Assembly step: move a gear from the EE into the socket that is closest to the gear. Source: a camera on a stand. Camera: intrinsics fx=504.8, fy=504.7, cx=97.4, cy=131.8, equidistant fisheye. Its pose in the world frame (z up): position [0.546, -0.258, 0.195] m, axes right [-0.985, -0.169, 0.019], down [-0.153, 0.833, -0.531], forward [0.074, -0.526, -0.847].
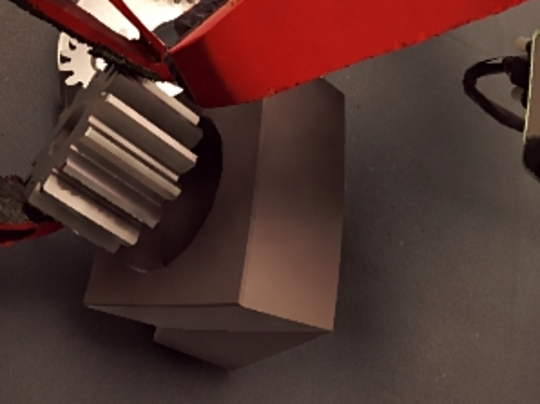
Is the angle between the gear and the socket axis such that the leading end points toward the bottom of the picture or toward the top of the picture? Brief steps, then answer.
Leading end at (147, 181)
20 mm back along its center line: (85, 138)
If it were straight, that would be at (80, 151)
The difference has a component of 13.6 px toward the top of the picture
At about 4.08 px/mm, that's 13.6 / 4.08 = 3.3 mm
Its back end leans asin(3.3 / 20) = 9° that way, so its leading end points toward the bottom of the picture
Answer: down
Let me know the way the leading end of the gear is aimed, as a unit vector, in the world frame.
[-0.86, 0.20, -0.48]
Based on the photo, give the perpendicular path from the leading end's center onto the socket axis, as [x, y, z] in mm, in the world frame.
[0.2, 0.1, -0.4]
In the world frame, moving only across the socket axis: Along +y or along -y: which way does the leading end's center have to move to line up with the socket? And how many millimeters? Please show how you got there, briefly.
Move toward the bottom of the picture ≈ 0.4 mm, along [0.26, 0.86, -0.45]
Move to the far side ≈ 0.3 mm, along [0.42, -0.52, -0.74]
y: 0.4 × 0.86 + 0.3 × -0.52 = 0.2 mm
Answer: +y, 0.2 mm
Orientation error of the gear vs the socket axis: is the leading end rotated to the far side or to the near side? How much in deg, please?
near side, 7°
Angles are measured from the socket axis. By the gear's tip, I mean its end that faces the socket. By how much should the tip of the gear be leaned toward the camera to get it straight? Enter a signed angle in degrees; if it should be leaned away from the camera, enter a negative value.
-7°
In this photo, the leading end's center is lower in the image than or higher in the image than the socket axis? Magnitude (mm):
higher, 0.4 mm
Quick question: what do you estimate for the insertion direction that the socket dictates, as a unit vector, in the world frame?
[-0.87, 0.00, -0.49]
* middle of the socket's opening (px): (164, 190)
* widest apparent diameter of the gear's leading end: 164 px
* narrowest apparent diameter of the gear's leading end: 60 px
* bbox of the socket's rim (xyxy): [118, 113, 222, 271]
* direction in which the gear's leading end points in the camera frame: [0.80, 0.55, 0.23]
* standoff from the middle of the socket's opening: 6.0 mm
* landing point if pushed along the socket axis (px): (166, 189)
